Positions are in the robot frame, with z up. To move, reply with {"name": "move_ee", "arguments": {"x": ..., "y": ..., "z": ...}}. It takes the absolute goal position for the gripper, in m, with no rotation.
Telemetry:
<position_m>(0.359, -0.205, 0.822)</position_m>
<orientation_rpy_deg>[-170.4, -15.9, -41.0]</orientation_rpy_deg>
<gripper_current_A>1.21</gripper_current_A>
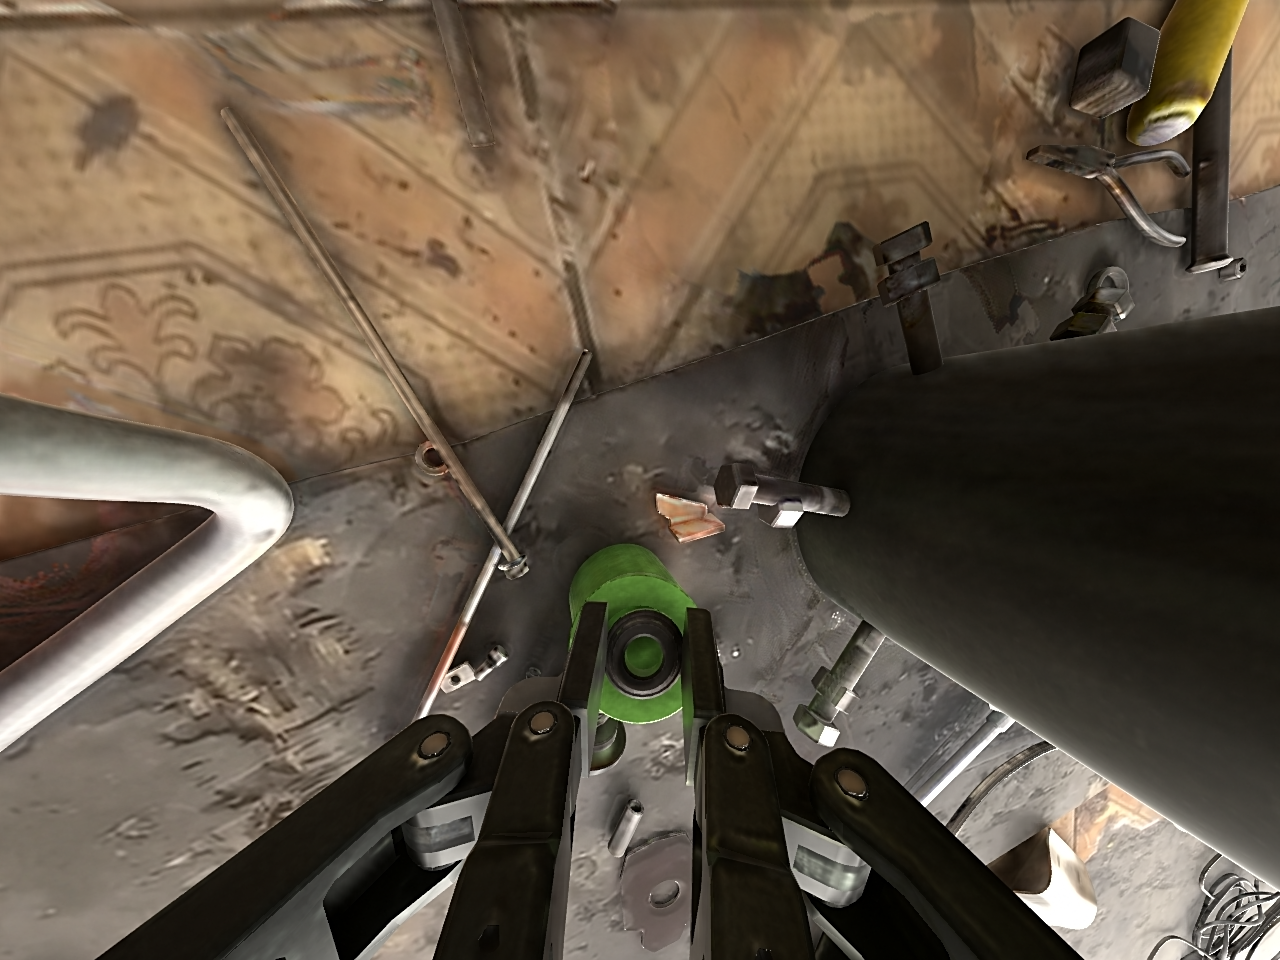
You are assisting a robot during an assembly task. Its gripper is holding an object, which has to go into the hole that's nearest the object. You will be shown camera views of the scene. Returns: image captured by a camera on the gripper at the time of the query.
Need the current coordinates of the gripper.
(0.359, -0.205, 0.822)
